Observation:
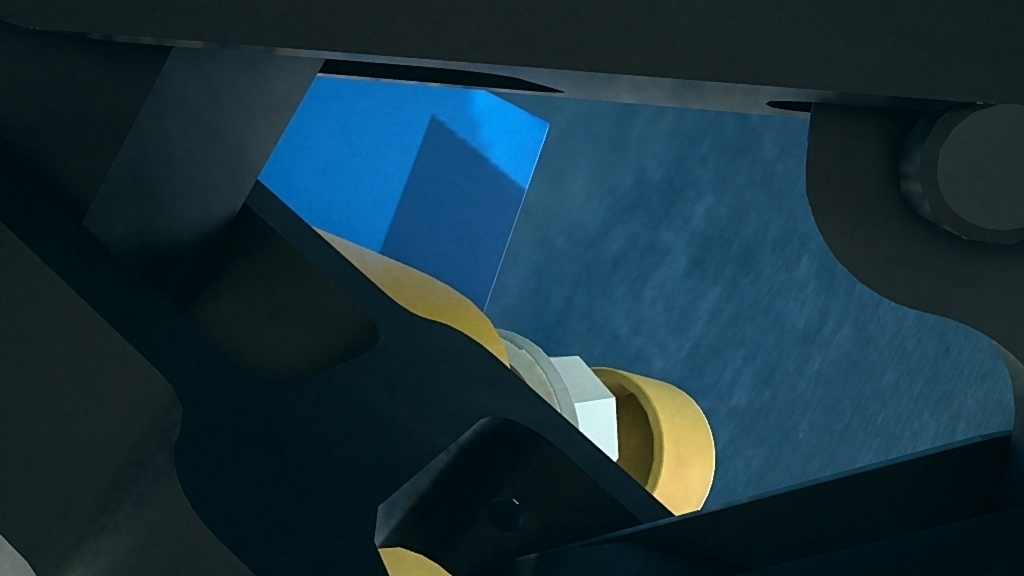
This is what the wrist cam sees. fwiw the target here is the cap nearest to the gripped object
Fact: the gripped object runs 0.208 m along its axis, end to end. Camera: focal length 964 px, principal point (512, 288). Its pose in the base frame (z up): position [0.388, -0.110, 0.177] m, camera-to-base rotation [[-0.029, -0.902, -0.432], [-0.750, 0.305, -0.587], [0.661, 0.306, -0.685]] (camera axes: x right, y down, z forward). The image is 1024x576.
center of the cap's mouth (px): (591, 450)
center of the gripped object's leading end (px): (558, 425)
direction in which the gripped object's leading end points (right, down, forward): [0.63, 0.01, 0.77]
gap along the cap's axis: 13 mm
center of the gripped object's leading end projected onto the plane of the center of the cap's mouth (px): (604, 434)
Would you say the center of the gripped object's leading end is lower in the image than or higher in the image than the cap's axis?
higher
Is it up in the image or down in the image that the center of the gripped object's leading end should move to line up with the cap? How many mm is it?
down, 3 mm
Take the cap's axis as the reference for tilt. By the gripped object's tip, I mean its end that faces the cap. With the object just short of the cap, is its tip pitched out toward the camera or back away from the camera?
Back away from the camera
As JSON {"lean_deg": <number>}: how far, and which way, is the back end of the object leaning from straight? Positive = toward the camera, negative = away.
{"lean_deg": 3.2}
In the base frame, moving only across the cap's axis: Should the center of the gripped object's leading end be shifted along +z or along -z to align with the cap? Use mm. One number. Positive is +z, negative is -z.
-1
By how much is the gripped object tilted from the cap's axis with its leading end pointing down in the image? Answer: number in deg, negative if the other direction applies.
-11.8
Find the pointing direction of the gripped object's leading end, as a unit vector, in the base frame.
[-0.36, -0.93, -0.11]
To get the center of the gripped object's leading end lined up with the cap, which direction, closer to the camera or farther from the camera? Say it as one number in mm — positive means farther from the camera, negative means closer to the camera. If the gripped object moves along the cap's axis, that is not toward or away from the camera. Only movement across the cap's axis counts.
2
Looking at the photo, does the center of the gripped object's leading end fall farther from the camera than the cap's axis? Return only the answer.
no
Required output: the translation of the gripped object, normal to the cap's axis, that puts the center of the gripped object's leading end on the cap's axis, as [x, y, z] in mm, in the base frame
[-3.2, 2.0, -1.3]
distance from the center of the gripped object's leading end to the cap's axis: 4 mm
